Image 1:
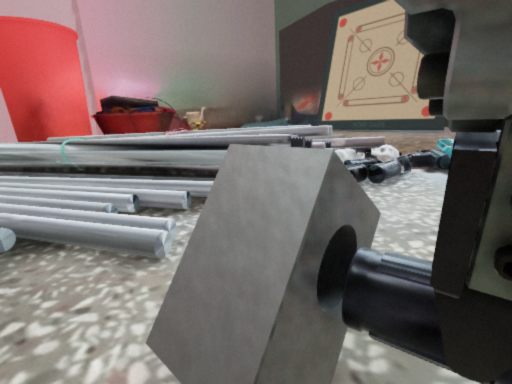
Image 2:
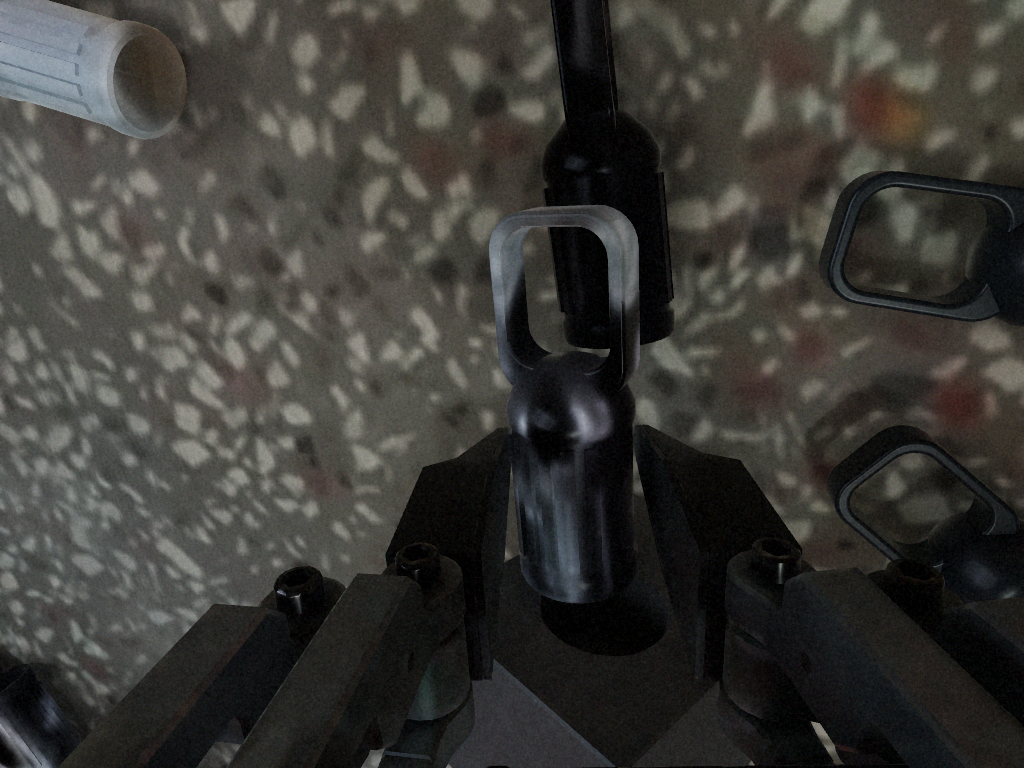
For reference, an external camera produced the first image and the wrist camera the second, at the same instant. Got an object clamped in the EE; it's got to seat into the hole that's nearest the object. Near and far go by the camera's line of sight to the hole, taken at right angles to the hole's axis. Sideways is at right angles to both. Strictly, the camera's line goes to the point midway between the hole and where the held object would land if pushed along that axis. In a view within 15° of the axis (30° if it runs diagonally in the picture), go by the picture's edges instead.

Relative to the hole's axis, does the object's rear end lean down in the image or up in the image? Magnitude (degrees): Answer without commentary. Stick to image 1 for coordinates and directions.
up, 4°
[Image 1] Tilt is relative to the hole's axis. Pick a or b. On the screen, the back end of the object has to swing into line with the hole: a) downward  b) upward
a
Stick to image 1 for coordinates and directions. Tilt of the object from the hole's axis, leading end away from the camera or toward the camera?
toward
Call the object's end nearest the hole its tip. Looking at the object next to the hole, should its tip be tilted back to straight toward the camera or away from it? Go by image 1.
Its tip should be tilted back away from the camera.
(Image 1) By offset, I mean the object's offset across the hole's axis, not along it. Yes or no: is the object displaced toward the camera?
No
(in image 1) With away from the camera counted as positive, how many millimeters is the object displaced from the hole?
11 mm
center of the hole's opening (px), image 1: (339, 267)
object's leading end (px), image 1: (355, 285)
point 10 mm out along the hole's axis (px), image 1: (369, 278)
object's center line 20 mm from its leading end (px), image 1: (422, 306)
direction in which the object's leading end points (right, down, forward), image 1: [-0.79, -0.11, 0.60]
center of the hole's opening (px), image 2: (603, 606)
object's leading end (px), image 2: (578, 564)
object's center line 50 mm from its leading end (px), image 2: (569, 364)
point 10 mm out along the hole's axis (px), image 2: (606, 569)
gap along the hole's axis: 3 mm
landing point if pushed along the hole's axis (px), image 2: (578, 576)
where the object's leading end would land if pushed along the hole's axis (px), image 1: (346, 282)
